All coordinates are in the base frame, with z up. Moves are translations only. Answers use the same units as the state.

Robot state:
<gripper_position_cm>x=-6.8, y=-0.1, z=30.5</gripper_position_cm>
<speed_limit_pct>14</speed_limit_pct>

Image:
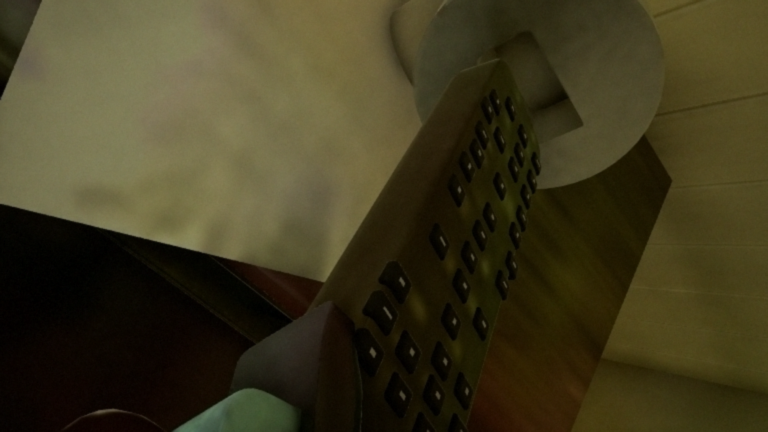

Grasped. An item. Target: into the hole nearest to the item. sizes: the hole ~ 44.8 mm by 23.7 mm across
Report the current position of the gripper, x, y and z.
x=-6.8, y=-0.1, z=30.5
